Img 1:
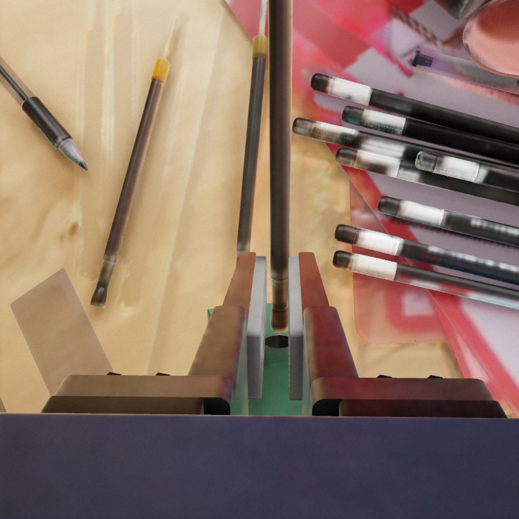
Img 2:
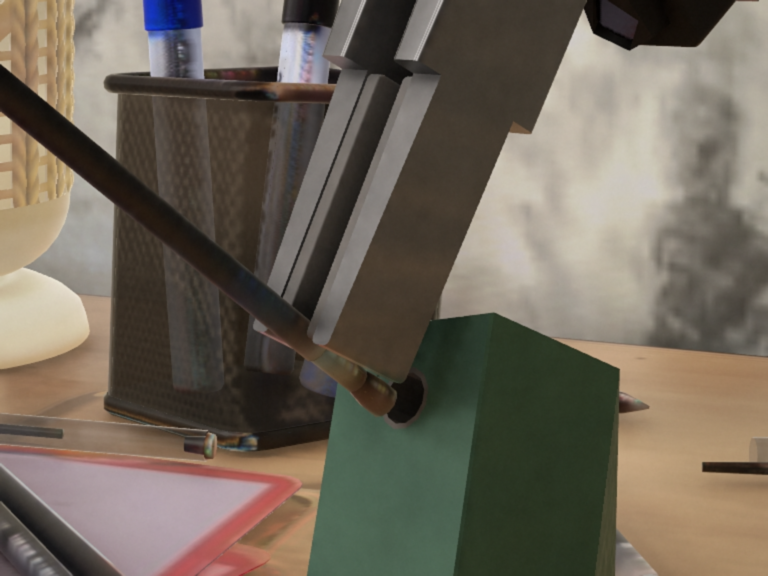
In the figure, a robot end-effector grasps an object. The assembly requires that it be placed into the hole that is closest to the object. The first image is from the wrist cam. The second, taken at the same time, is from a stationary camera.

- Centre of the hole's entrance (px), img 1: (278, 341)
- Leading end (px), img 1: (280, 326)
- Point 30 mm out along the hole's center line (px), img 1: (277, 247)
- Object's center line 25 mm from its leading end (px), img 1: (280, 257)
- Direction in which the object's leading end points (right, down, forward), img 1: [0.02, 0.85, 0.52]
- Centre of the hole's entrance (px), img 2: (404, 398)
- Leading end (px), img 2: (383, 402)
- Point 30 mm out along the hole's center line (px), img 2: (281, 349)
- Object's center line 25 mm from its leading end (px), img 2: (293, 328)
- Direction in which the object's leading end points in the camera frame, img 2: [0.61, 0.53, 0.59]
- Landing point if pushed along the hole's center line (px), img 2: (399, 408)
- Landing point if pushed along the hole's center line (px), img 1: (280, 338)
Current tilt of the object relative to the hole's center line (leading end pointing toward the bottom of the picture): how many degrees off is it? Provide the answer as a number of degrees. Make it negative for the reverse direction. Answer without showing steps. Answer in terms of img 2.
14
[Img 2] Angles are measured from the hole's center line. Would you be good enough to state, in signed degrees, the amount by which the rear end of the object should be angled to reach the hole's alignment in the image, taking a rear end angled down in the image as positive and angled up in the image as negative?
+14°
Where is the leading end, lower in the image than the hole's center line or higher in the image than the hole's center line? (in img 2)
Lower
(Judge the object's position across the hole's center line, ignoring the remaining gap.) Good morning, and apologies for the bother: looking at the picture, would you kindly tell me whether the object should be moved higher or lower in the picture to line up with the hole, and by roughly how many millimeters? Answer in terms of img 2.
Higher, by 2.0 mm
